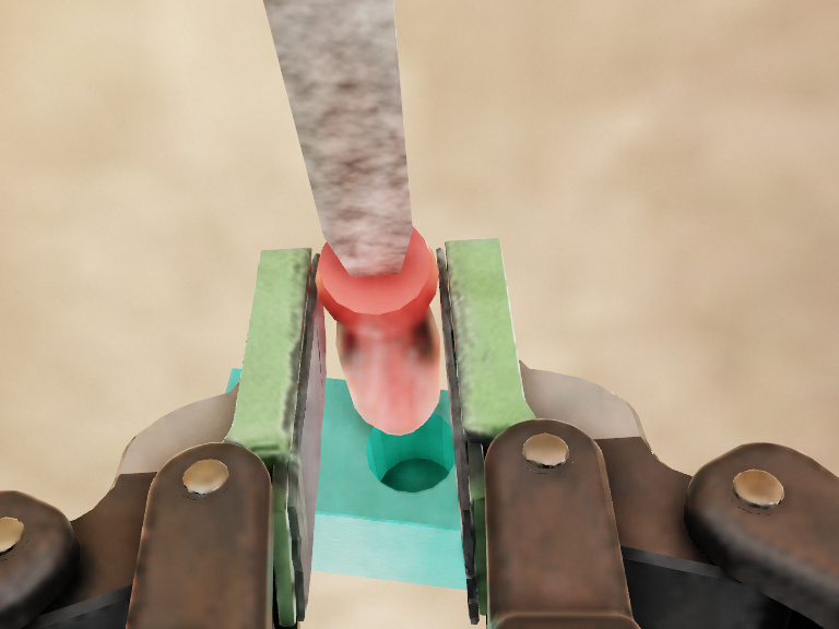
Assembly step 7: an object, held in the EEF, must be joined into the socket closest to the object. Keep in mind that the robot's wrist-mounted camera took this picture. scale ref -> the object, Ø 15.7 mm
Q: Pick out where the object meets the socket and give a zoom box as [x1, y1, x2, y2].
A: [190, 210, 570, 590]
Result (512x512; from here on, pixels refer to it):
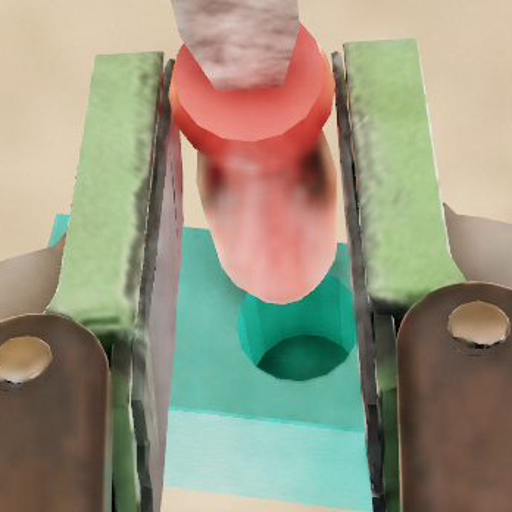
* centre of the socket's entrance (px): (298, 322)
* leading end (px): (280, 262)
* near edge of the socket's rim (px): (306, 381)
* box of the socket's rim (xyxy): [237, 266, 359, 380]
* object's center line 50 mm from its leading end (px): (256, 122)
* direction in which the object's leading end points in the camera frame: [0.03, 0.37, 0.93]
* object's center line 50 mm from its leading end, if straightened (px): (250, 54)
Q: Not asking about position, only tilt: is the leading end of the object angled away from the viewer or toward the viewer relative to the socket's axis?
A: away
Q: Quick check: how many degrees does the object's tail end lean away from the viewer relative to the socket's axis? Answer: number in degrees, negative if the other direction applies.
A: -9
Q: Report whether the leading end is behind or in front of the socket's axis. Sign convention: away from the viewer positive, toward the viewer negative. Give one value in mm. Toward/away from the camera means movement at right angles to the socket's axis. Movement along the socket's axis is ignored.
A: 8.2
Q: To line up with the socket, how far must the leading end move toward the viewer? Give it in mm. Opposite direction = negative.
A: 8.2
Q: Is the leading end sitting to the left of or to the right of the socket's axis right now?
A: left
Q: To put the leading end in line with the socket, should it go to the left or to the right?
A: right
